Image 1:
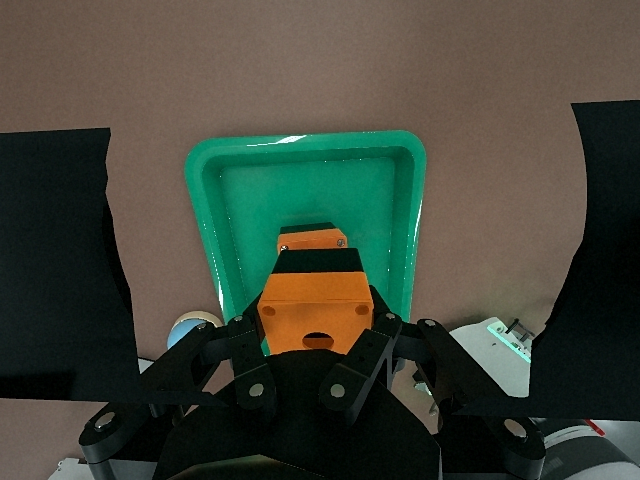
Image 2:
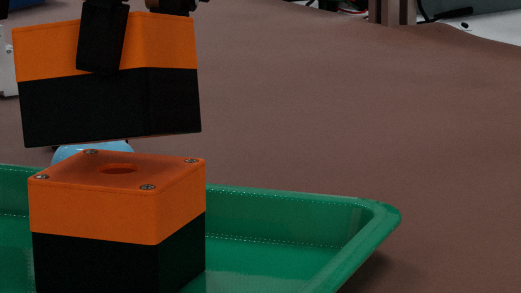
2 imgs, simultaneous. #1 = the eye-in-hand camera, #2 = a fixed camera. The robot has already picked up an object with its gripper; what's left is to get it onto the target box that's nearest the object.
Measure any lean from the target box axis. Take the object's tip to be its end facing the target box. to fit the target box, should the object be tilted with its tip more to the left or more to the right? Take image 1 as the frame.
left
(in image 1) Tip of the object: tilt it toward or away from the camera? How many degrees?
Away, 7°
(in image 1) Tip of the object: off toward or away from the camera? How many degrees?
Toward, 7°
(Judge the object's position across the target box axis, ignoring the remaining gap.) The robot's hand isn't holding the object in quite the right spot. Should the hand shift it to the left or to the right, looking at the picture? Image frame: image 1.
It should shift it to the left.
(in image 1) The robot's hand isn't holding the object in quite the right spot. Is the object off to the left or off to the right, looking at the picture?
It's off to the right.
